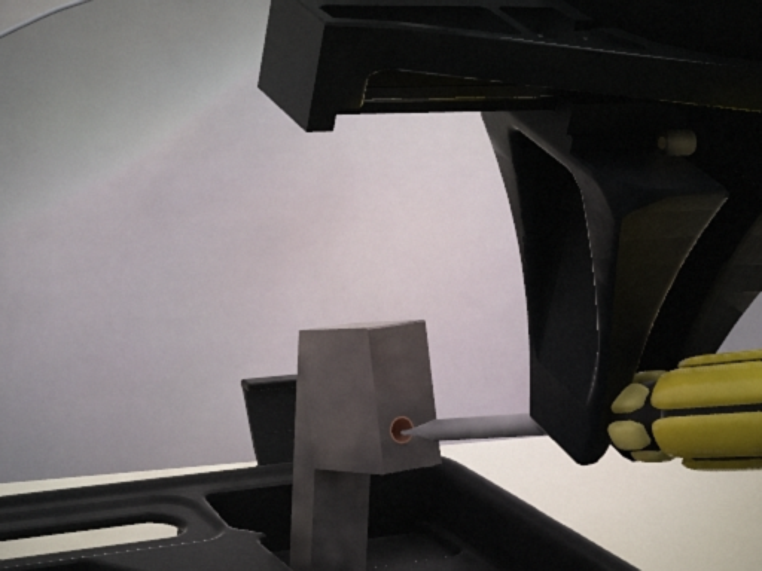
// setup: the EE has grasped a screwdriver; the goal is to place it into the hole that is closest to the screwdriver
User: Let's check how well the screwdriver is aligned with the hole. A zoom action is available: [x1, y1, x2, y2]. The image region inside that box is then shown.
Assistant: [340, 350, 490, 500]
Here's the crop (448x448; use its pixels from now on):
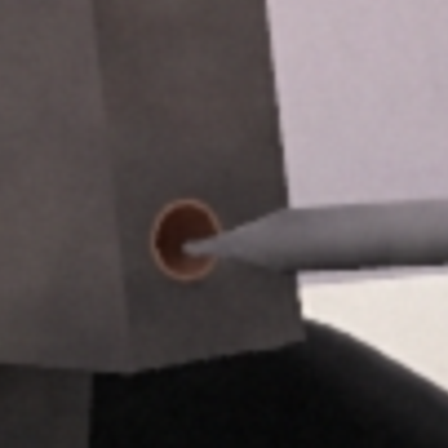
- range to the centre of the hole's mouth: 48.0 cm
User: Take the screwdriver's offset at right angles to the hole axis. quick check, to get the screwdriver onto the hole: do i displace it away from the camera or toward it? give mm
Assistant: away from the camera, 1.9 mm
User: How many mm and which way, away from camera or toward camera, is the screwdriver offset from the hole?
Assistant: 1.9 mm toward the camera.
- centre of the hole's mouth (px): (186,239)
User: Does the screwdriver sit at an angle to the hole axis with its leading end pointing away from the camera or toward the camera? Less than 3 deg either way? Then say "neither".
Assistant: neither
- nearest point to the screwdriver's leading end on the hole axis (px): (232,242)
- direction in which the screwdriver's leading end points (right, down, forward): [-0.48, 0.09, 0.87]
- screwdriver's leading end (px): (211,245)
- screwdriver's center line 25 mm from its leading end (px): (374,235)
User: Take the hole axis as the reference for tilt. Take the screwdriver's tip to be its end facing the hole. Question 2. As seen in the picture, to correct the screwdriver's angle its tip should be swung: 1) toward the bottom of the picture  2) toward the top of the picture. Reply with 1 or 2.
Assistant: 2
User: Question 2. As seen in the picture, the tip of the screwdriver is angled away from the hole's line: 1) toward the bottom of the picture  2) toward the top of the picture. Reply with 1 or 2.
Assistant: 1
